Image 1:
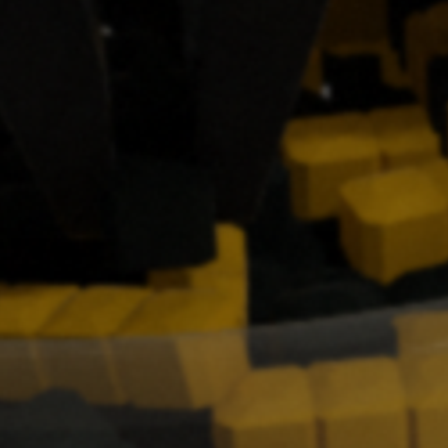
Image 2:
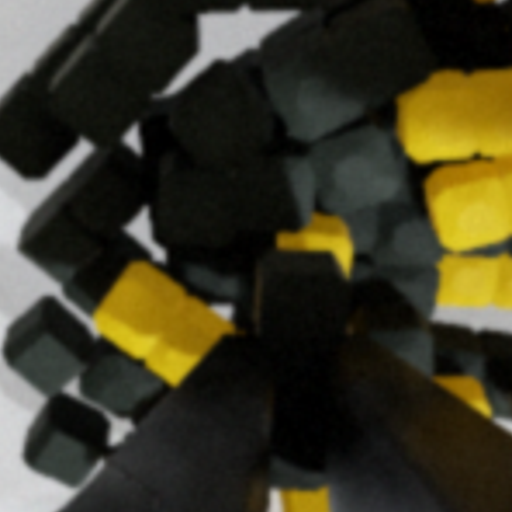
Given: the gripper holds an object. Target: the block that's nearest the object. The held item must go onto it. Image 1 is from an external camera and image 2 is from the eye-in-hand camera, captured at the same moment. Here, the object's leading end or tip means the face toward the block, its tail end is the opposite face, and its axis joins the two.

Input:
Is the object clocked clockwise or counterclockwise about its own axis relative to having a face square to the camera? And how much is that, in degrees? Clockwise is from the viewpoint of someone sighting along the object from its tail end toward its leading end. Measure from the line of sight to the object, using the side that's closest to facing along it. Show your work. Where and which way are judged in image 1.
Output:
Across its leading end, its midline runs from (104, 210) to (215, 202)
Square to the camera, that would run from (104, 211) to (215, 202)
So it's rolled about 1° clockwise
=> clockwise, 1°
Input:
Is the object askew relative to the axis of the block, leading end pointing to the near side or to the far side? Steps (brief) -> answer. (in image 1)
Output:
Leading end at (159, 206)
10 mm back along its center line: (149, 84)
If it were straight, that would be at (152, 91)
The difference has a component of 7.8 px to the far side
At about 6.52 px/mm, that's 7.8 / 6.52 = 1.2 mm
Its tail end leans asin(1.2 / 10) = 7° that way, so its leading end points to the near side
=> near side
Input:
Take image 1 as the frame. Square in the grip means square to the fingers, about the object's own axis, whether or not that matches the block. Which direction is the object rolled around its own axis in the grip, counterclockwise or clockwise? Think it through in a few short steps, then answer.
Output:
Across its leading end, its midline runs from (104, 210) to (215, 202)
Square in the fingers, that would run from (104, 211) to (215, 201)
So it's rolled about 2° clockwise
=> clockwise
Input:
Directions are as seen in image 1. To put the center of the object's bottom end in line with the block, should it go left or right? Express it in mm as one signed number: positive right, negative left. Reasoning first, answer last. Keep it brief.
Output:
Leading end at (159, 206), block at (194, 263)
Gap along the axis ≈ 7.0 mm
Pushed straight on, it lands at (164, 284)
Its miss has a component of 31.1 px left
Scale that way ≈ 12.9 px/mm
Offset = 31.1 / 12.9 = 2.4 mm
=> 2.4
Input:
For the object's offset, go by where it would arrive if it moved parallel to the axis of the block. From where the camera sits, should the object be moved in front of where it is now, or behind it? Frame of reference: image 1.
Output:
behind
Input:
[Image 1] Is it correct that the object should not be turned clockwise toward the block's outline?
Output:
No
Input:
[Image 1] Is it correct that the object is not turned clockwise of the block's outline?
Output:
Yes
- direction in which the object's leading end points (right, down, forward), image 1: [0.09, 0.92, 0.38]
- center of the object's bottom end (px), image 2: (292, 356)
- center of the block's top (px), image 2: (311, 299)
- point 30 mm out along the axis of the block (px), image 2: (349, 478)
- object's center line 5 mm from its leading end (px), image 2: (296, 378)
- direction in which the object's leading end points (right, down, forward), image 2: [-0.01, -0.31, 0.95]
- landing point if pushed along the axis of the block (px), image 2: (286, 321)
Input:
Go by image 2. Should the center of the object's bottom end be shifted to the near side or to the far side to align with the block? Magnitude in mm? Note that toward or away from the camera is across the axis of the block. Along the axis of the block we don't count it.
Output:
near side, 2.1 mm
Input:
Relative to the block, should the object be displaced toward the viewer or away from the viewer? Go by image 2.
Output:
Toward the viewer
